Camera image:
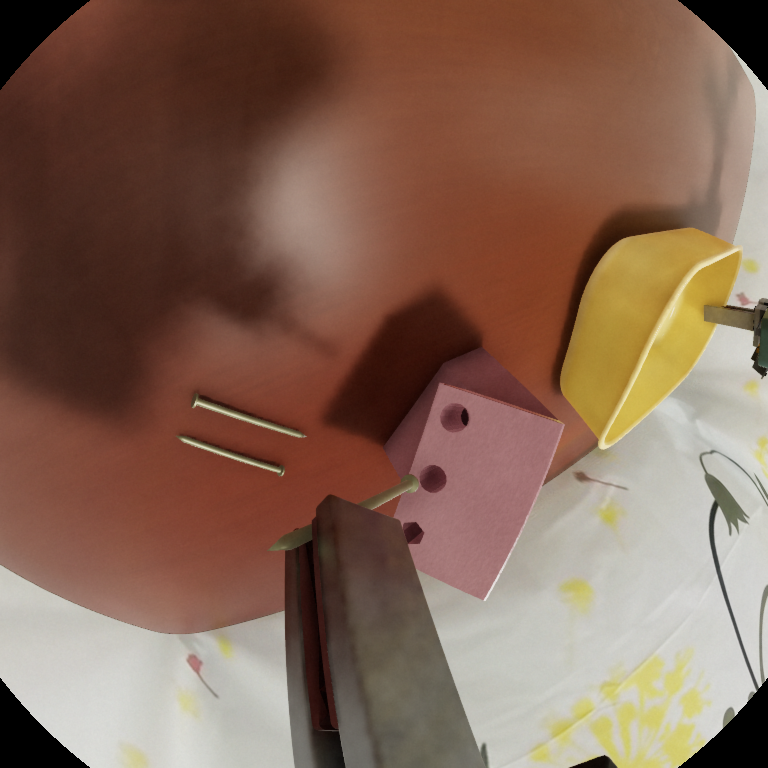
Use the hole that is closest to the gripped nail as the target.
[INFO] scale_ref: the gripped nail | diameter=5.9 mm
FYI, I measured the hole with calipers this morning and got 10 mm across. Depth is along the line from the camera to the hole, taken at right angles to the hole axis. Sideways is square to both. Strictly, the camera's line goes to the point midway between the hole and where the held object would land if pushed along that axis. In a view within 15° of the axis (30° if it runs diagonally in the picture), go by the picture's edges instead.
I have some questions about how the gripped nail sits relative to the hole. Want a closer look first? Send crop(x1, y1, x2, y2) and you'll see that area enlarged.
crop(350, 400, 470, 520)
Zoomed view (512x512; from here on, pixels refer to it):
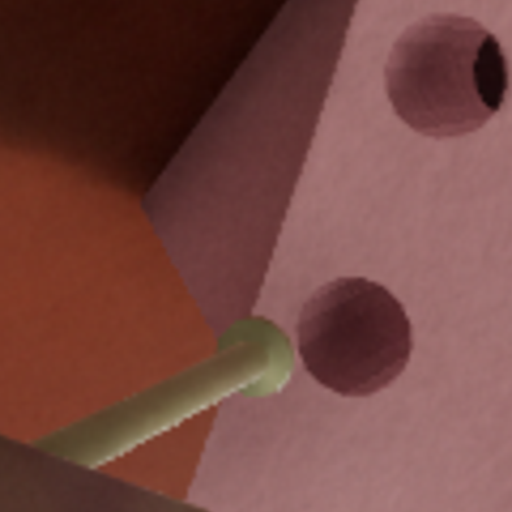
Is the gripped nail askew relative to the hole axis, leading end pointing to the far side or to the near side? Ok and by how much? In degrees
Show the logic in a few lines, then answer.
If it were straight, the gripped nail would be seen about 26° from end-on
It's seen about 26° from end-on
Its tail end leans 26 - 26 = 0°
So: 0°
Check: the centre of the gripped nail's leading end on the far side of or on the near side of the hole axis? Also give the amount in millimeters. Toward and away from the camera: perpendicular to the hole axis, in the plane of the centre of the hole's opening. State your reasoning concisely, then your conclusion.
Leading end at (257, 355), hole at (353, 337)
Gap along the axis ≈ 13.5 mm
Pushed straight in, it lands at (321, 324)
Its miss has a component of 22.5 px to the far side
Scale that way ≈ 11.27 px/mm
Offset = 22.5 / 11.27 = 2.0 mm
So: far side, 2.0 mm
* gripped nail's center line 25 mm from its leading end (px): (88, 442)
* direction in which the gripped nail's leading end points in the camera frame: [0.46, 0.06, 0.88]
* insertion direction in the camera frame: [0.46, 0.08, 0.88]
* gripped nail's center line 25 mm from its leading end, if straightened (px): (89, 434)
